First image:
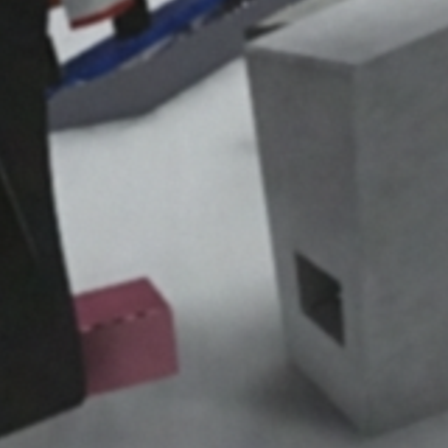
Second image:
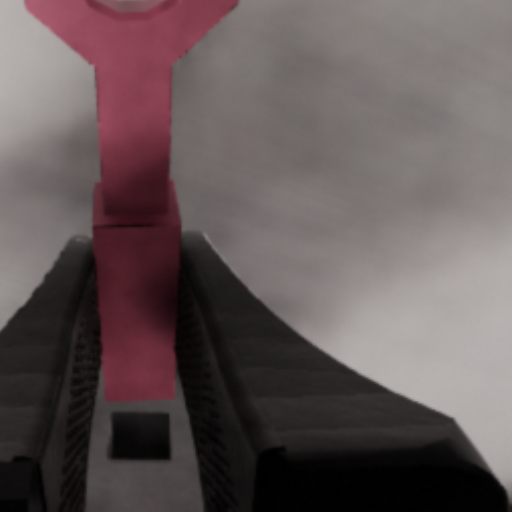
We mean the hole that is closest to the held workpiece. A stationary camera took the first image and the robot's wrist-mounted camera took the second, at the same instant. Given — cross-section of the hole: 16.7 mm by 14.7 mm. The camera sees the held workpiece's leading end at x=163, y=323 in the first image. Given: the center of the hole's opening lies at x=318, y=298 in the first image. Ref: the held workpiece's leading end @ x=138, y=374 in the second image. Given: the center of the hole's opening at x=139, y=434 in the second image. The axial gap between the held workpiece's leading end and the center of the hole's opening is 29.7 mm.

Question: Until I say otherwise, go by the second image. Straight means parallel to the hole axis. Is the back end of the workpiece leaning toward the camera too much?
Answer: Yes

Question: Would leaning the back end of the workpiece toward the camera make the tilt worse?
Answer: Yes

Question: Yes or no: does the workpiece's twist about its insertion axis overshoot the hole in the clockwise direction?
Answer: No

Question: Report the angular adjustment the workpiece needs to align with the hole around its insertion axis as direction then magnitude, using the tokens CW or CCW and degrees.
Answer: CW 3

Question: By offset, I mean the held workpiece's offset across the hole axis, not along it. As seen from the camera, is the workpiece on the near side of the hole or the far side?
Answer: near

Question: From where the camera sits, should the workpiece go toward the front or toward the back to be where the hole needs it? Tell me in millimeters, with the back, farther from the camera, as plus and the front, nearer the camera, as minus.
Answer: +7.5 mm
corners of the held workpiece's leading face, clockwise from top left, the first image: x=147, y=275, x=172, y=306, x=179, y=375, x=155, y=338
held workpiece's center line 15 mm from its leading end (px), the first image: x=86, y=343
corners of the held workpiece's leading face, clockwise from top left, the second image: x=105, y=351, x=169, y=348, x=174, y=400, x=104, y=402
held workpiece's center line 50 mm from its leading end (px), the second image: x=135, y=209
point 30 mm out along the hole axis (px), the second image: x=136, y=350
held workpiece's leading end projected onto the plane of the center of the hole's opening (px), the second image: x=141, y=460
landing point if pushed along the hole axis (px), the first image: x=313, y=262
